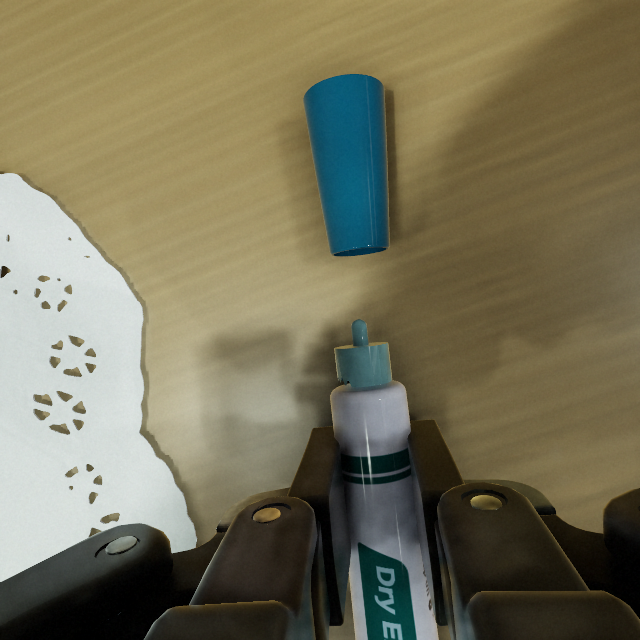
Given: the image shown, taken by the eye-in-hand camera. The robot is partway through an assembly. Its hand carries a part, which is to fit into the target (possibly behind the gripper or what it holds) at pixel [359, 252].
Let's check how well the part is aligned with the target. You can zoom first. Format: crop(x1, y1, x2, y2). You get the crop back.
crop(120, 140, 470, 490)
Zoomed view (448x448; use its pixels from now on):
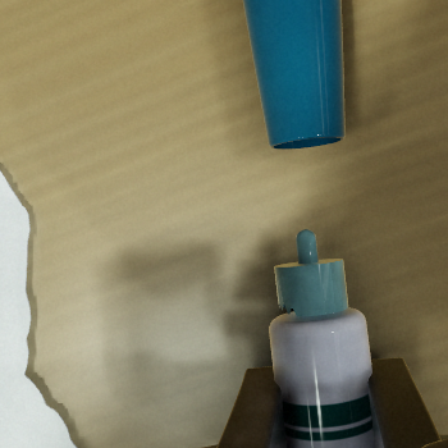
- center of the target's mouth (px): (307,143)
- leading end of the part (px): (304,229)
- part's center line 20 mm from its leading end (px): (318,346)
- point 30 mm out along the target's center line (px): (325,316)
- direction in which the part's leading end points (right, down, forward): [-0.12, -0.99, 0.00]
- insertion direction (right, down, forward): [-0.11, -0.99, -0.02]
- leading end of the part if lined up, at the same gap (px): (316,227)
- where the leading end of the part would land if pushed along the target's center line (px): (295,143)
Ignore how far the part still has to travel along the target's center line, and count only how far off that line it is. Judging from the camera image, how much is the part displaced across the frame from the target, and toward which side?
2.0 mm toward the left
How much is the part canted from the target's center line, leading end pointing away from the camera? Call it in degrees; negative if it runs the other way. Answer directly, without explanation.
1
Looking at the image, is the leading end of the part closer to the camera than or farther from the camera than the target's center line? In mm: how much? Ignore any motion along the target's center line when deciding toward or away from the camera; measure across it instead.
2.1 mm closer
